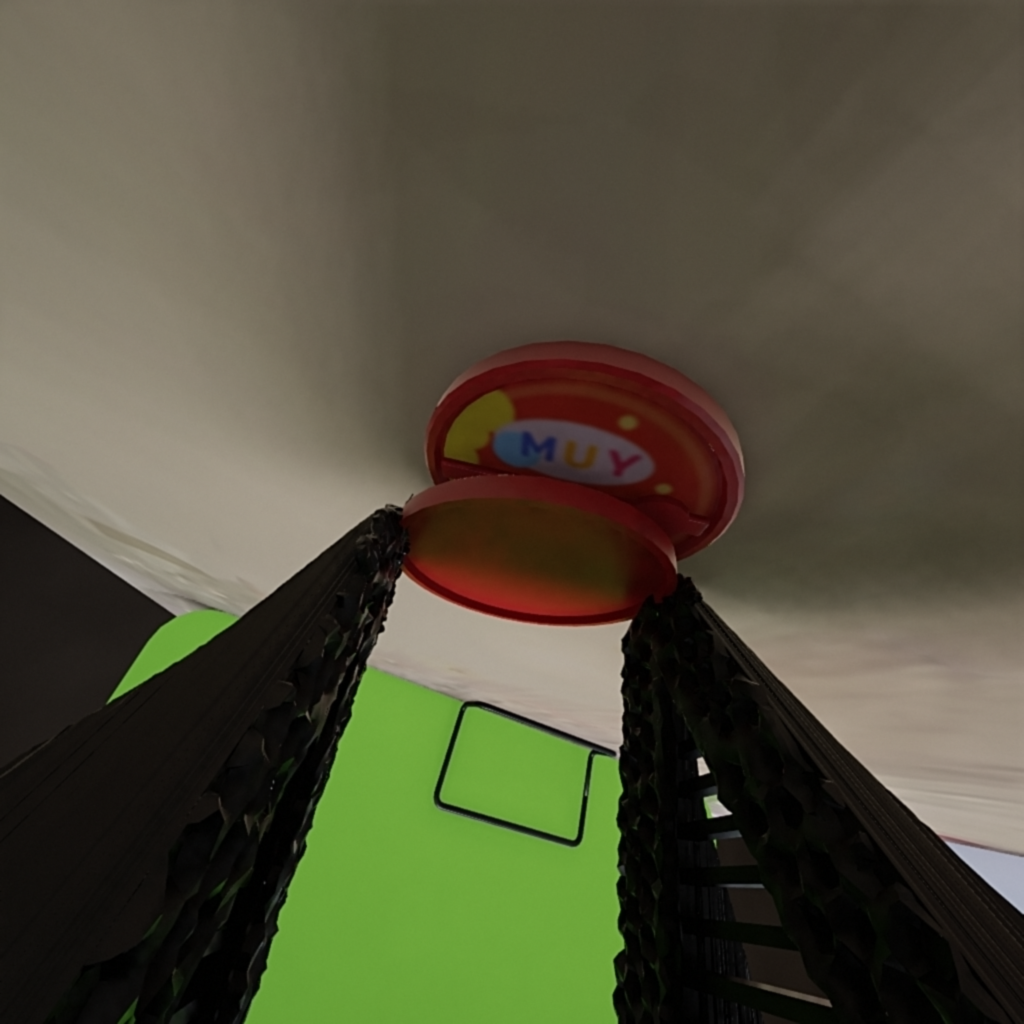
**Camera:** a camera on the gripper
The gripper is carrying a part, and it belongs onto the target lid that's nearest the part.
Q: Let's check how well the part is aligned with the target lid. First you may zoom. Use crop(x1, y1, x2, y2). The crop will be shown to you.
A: crop(380, 210, 960, 790)
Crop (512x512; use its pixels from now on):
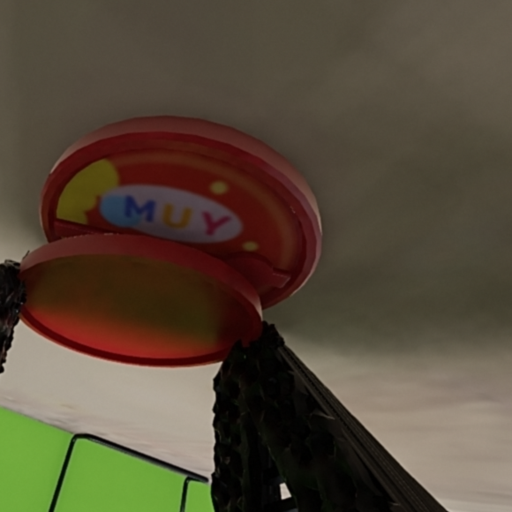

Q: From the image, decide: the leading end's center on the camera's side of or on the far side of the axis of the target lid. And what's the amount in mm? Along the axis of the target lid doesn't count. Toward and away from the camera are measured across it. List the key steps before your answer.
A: Leading end at [132, 307], target lid at [165, 255]
Gap along the axis ≈ 5.3 mm
Pushed straight on, it lands at [138, 286]
Its miss has a component of 36.5 px away from the camera
Scale that way ≈ 2.73 px/mm
Offset = 36.5 / 2.73 = 13.4 mm
Final answer: far side, 13.4 mm

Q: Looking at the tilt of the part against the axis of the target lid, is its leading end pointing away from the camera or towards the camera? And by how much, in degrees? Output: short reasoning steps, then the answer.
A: If it were straight, the part would be seen about 63° from end-on
It's seen about 63° from end-on
Its back end leans 63 - 63 = 0°
Final answer: 0°

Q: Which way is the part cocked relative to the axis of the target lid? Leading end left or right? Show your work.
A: Leading end at [132, 307]
10 mm back along its center line: [126, 352]
If it were straight, that would be at [120, 351]
The difference has a component of 5.7 px right
At about 5.14 px/mm, that's 5.7 / 5.14 = 1.1 mm
Its back end leans asin(1.1 / 10) = 6° that way, so its leading end points left
Final answer: left

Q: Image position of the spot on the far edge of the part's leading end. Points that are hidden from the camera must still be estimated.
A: [124, 347]

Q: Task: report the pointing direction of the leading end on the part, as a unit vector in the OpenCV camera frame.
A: [0.15, -0.83, 0.54]

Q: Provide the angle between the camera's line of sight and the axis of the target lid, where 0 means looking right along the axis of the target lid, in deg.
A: 53°
